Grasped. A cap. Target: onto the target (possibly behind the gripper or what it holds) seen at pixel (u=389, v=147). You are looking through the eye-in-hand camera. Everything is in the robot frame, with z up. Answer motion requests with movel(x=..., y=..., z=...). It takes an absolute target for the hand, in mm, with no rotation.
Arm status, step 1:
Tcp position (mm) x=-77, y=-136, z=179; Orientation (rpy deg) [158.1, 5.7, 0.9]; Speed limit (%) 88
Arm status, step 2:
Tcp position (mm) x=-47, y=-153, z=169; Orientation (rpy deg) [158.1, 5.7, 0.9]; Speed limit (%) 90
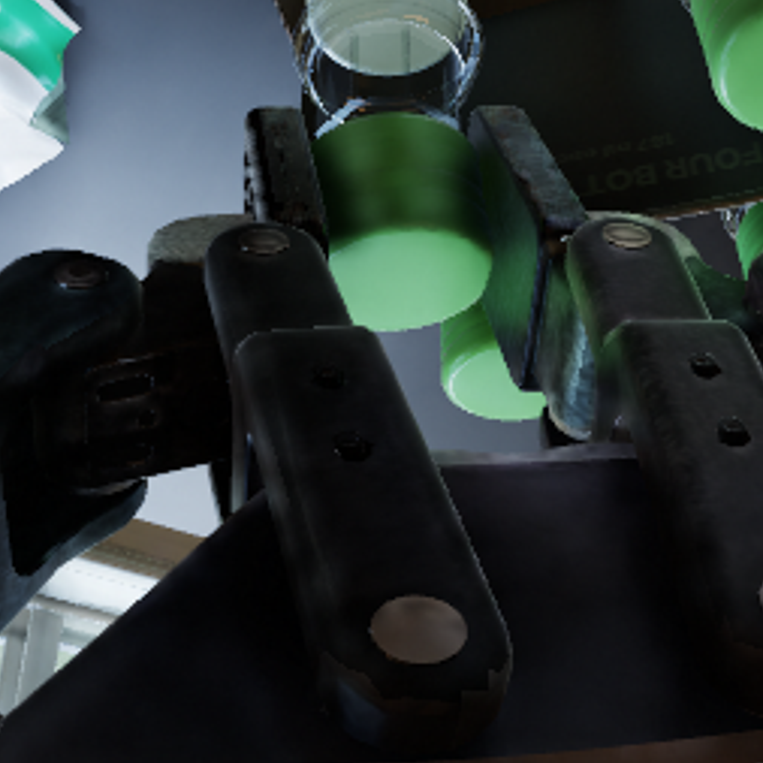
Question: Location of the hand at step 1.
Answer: x=-77, y=-136, z=179
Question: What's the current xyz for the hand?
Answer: x=-47, y=-153, z=169
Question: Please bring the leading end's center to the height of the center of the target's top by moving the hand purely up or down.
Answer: movel(x=-47, y=-153, z=165)
